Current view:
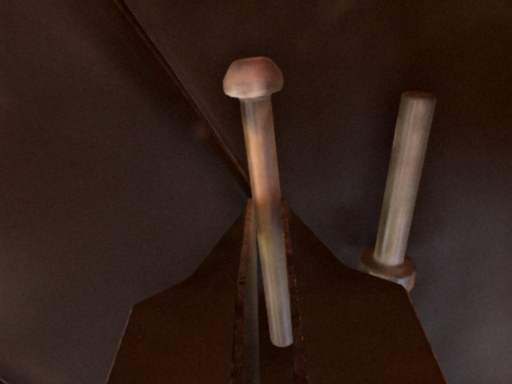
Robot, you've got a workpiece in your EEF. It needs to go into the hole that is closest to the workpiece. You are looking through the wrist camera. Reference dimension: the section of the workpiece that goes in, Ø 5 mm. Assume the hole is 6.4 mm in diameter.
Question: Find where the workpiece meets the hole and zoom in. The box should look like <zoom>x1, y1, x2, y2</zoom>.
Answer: <zoom>130, 154, 360, 384</zoom>
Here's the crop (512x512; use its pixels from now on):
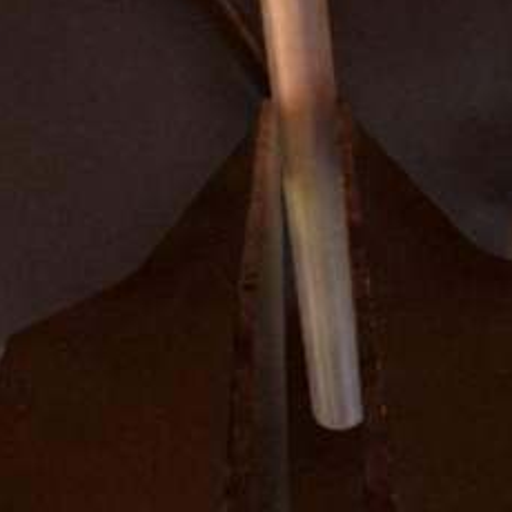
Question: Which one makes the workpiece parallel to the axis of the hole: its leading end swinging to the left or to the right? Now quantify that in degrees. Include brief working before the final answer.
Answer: Leading end at (341, 412)
30 mm back along its center line: (305, 107)
If it were straight, that would be at (361, 127)
The difference has a component of 59.8 px to the left
At about 12.99 px/mm, that's 59.8 / 12.99 = 4.6 mm
Its tail end leans asin(4.6 / 30) = 9° that way, so its leading end points to the right
=> 9° left
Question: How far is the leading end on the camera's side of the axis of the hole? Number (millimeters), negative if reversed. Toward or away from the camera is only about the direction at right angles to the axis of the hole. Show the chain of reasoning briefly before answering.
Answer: Leading end at (341, 412), hole at (392, 488)
Gap along the axis ≈ 7.5 mm
Pushed straight in, it lands at (337, 470)
Its miss has a component of 10.8 px further from the camera
Scale that way ≈ 8.86 px/mm
Offset = 10.8 / 8.86 = 1.2 mm
=> -1.2
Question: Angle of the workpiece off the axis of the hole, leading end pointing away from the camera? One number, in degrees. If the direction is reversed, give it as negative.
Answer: -6
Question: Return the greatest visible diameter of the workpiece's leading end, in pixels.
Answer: 55
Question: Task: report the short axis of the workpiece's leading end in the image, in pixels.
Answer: 37
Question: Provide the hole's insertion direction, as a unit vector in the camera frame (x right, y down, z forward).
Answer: [-0.02, 0.87, 0.48]
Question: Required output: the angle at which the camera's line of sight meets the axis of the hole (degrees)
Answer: 40
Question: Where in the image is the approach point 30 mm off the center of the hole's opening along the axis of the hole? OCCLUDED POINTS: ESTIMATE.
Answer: (421, 224)
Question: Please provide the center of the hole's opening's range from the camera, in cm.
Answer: 10.0 cm
